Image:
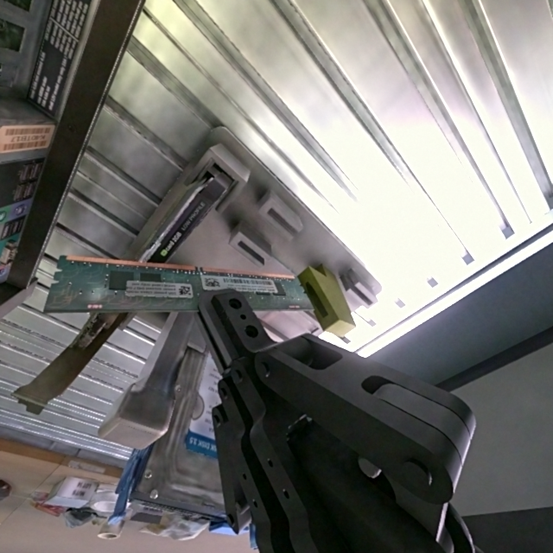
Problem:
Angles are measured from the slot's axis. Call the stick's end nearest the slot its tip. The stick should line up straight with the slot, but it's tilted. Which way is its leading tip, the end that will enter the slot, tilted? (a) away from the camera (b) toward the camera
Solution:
b
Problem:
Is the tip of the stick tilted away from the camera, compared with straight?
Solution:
No
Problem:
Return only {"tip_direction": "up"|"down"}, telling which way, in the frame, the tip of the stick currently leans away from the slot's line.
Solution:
{"tip_direction": "up"}
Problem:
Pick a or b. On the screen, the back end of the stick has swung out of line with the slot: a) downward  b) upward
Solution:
a
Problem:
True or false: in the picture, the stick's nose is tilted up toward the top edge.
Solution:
True
